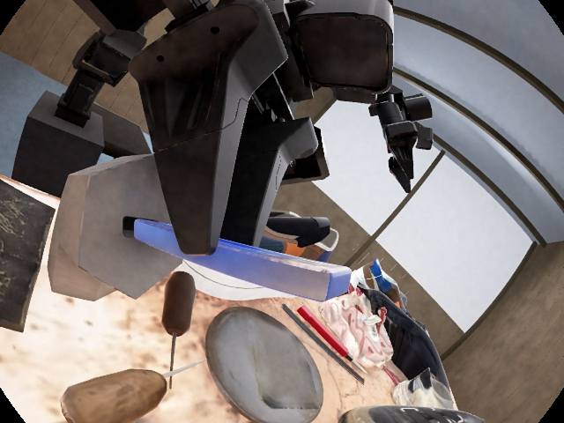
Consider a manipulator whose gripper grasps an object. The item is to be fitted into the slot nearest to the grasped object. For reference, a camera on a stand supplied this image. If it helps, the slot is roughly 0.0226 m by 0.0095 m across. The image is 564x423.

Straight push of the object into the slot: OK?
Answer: No. Twist the object 2.5° anticlockwise, as seen from its tail end. Then push it straight in.
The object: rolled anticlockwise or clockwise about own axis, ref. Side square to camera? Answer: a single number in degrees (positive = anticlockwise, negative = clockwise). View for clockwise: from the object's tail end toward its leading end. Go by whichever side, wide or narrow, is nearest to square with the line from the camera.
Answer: 9.0
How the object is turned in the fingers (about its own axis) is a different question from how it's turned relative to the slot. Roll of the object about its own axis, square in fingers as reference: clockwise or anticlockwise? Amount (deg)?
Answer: 9.4° anticlockwise
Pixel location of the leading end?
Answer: (150, 230)
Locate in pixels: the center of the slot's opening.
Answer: (142, 228)
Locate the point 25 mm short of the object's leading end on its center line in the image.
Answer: (189, 243)
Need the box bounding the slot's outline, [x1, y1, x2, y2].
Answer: [122, 216, 159, 239]
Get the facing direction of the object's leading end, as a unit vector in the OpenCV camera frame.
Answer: [-0.92, -0.14, 0.37]
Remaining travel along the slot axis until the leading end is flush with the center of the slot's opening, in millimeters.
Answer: 7.4 mm
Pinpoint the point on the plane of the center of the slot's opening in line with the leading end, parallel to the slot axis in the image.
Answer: (142, 227)
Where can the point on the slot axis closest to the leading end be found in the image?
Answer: (150, 231)
